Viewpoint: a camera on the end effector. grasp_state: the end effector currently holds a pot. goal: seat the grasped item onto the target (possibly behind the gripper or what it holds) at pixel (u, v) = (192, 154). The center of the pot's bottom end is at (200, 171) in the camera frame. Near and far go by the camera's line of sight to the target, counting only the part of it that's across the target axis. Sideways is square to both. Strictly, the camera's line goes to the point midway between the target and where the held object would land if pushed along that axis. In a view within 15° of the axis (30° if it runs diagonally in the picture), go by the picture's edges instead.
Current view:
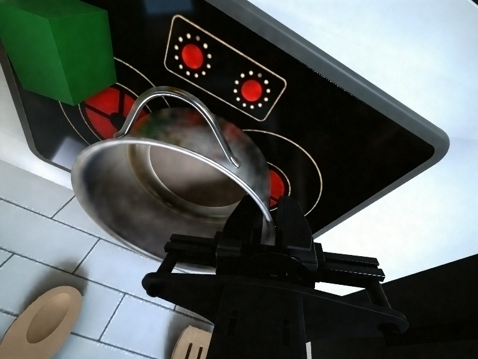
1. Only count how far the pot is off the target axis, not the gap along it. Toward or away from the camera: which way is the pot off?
Away from the camera

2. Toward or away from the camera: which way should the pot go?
Toward the camera

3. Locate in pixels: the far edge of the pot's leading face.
(181, 203)

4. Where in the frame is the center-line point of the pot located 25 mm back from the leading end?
(189, 194)

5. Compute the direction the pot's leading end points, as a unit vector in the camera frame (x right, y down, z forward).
[0.19, -0.66, 0.73]

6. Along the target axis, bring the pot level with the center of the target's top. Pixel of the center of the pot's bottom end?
(202, 167)

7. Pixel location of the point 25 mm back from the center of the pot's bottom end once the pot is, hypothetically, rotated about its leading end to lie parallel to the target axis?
(189, 194)
